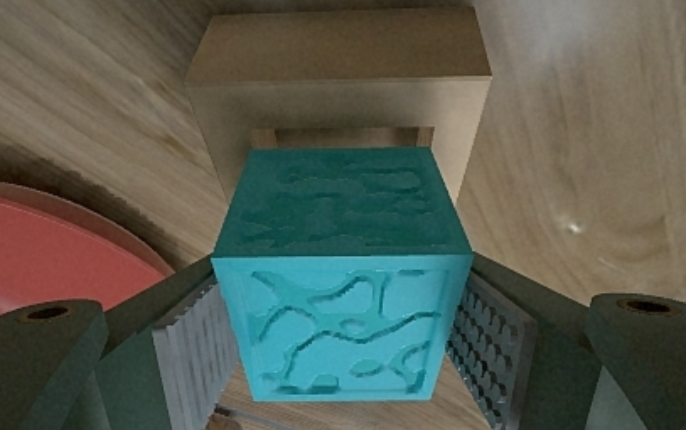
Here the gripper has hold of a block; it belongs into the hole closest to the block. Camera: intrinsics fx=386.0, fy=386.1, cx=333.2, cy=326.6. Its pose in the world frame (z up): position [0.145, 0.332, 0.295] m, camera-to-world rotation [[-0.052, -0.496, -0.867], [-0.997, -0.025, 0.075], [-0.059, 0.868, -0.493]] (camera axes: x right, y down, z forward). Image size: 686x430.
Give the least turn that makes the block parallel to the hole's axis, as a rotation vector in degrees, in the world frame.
[-4, -13, 0]
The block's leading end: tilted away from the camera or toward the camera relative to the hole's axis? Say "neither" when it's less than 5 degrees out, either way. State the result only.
Away
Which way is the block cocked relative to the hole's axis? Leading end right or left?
Left
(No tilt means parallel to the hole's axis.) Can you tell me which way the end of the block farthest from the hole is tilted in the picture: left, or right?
Right
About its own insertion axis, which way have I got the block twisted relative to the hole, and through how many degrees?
Clockwise, through 2 degrees.
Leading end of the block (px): (340, 226)
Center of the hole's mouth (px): (342, 201)
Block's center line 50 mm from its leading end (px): (341, 342)
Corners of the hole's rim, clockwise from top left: (247, 129), (434, 126), (411, 253), (279, 252)
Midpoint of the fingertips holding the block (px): (340, 276)
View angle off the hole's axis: 42 degrees
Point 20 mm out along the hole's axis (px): (339, 246)
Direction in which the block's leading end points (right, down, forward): [0.00, -0.73, 0.68]
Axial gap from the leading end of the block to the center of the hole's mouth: 0.0113 m
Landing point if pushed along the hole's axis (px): (341, 201)
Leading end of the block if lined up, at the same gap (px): (340, 225)
